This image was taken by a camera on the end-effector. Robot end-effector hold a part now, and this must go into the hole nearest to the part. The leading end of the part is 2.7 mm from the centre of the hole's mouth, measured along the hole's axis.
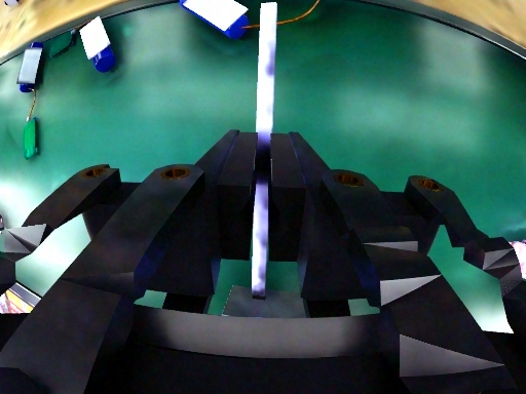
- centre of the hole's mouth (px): [258, 297]
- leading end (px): [258, 293]
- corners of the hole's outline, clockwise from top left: [252, 294], [265, 296], [265, 300], [251, 298]
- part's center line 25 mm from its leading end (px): [259, 253]
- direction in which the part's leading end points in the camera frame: [-0.04, 0.95, 0.30]
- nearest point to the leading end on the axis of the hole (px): [258, 294]
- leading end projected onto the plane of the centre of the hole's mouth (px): [258, 297]

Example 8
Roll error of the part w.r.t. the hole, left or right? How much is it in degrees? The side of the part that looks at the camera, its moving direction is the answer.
Can't tell exactly from this view: probably between 27° left and 2° right. I'd look again from closer, or from another side.

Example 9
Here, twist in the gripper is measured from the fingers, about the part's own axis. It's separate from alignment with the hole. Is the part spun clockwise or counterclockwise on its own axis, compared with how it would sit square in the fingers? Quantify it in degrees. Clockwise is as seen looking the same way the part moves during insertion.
Unclear from this view: somewhere between 32° clockwise and 3° clockwise. I'd look again from closer, or from another side.

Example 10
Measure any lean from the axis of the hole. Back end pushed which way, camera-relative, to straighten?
Toward the camera.
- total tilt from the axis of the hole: 4°
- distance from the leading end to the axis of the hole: 0.3 mm
